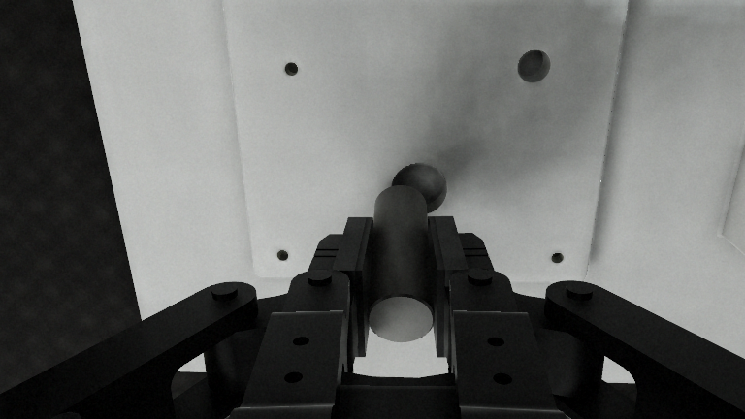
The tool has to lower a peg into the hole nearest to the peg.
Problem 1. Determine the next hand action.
Swing the peg's back end 10° to the near side, pivoting on its leading end. Move the peg 6 mm right and 4 mm to the near side. Then push it straight in.
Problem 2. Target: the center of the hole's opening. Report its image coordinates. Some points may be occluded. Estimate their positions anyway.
[419, 189]
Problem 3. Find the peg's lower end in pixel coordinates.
[400, 206]
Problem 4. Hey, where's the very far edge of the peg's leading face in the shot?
[400, 227]
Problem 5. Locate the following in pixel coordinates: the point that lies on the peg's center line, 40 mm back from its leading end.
[400, 294]
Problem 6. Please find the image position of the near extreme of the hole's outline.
[419, 163]
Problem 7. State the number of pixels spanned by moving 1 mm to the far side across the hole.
3.0
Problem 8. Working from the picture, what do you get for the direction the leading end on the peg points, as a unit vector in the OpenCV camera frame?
[0.04, -0.55, 0.83]
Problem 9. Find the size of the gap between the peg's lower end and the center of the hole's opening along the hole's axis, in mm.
4 mm
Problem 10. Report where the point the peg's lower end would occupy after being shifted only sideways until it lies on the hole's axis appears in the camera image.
[419, 194]
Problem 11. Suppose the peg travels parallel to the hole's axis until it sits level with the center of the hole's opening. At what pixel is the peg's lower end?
[400, 201]
